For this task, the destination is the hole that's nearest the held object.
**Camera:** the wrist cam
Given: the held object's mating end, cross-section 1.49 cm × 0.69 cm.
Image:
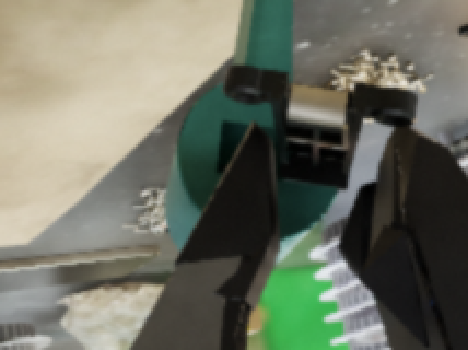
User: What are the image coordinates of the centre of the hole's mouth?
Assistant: (262, 151)

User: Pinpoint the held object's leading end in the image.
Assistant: (315, 169)

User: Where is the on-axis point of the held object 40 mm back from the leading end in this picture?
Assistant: (317, 117)

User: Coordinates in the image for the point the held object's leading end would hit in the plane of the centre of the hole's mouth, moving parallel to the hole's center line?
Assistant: (306, 181)

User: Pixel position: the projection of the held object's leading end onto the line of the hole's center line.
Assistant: (269, 138)

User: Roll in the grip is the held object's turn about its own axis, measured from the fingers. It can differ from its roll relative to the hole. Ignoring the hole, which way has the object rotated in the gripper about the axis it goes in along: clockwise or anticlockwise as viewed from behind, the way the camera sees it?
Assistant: clockwise

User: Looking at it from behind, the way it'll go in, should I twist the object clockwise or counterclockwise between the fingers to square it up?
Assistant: counterclockwise

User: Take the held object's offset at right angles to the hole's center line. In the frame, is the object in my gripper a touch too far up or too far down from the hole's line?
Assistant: down

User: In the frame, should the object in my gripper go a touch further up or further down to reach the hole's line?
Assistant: up

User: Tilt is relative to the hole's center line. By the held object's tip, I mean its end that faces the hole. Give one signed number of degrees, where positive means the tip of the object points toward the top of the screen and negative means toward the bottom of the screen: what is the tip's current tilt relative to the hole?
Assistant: 6.9

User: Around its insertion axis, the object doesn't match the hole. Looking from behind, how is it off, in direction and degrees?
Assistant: Clockwise by 5.7°

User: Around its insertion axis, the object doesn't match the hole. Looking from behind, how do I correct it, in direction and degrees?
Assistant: Counter-clockwise by 5.7°

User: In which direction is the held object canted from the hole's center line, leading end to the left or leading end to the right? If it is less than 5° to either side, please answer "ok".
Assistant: right
